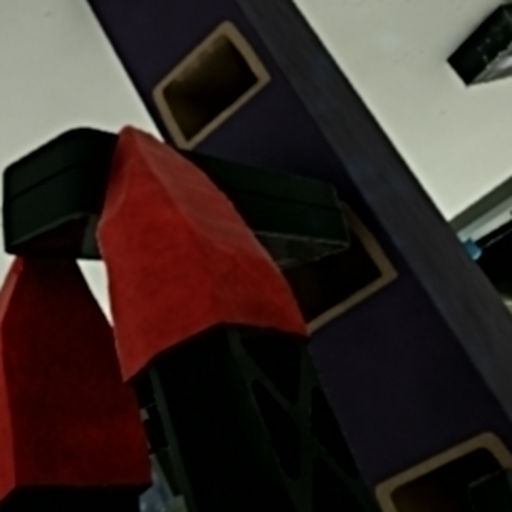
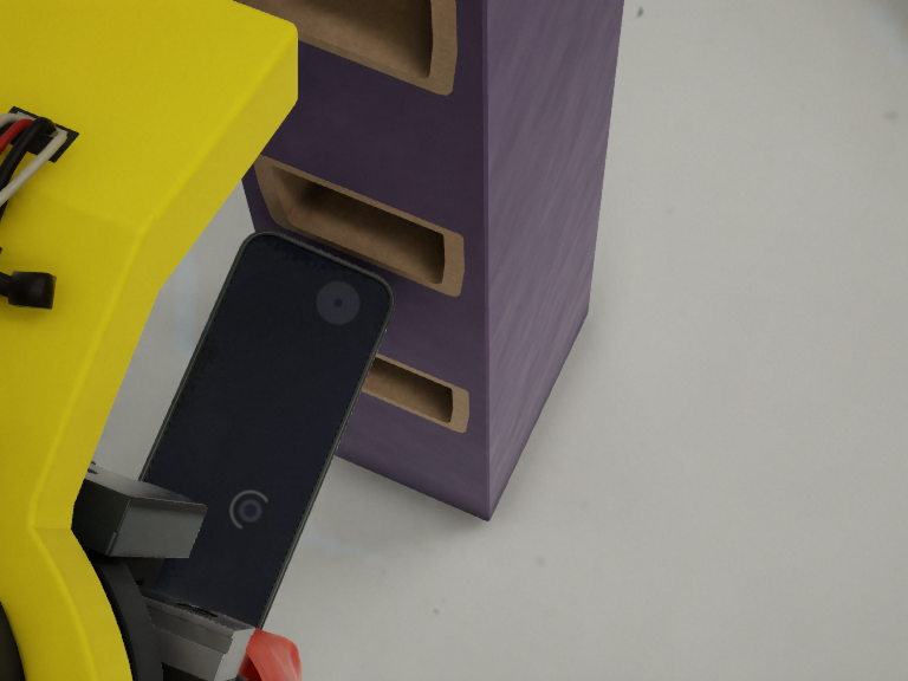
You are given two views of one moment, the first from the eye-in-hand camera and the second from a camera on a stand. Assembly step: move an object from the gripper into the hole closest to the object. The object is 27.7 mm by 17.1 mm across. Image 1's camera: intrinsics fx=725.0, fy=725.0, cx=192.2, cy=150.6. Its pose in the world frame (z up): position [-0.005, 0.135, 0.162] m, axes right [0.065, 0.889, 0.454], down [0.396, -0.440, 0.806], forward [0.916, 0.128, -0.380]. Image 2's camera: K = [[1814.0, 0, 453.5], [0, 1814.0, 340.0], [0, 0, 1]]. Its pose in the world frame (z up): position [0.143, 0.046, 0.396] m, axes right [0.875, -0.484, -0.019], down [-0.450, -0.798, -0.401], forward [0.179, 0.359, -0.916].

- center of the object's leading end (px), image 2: (323, 262)
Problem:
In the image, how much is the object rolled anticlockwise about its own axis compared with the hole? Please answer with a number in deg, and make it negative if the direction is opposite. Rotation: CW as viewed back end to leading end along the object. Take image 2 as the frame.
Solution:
-16.1
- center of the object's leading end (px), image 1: (307, 229)
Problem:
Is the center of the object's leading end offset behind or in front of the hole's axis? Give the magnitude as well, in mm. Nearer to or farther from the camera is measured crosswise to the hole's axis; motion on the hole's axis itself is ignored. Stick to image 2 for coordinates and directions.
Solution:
behind, 11.3 mm
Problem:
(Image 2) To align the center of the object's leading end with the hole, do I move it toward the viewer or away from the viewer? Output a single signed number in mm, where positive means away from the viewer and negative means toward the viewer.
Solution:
-11.3
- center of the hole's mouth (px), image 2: (360, 228)
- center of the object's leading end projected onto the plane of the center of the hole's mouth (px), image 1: (313, 229)
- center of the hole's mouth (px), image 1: (317, 271)
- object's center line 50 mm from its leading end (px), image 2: (207, 534)
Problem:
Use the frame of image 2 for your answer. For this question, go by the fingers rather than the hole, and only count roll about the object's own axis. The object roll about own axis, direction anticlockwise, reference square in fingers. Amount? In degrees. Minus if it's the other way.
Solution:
-17.2
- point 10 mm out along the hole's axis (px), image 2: (333, 277)
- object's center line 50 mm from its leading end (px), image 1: (179, 211)
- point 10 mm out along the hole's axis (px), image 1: (300, 274)
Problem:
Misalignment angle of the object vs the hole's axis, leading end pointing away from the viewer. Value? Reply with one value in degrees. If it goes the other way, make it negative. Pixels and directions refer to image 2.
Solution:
-8.1
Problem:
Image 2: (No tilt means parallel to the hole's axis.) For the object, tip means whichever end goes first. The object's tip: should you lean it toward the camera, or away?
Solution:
away
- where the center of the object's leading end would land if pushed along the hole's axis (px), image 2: (334, 242)
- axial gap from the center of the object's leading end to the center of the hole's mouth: 4.2 mm
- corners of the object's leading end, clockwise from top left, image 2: (259, 222), (396, 282), (382, 300), (252, 243)
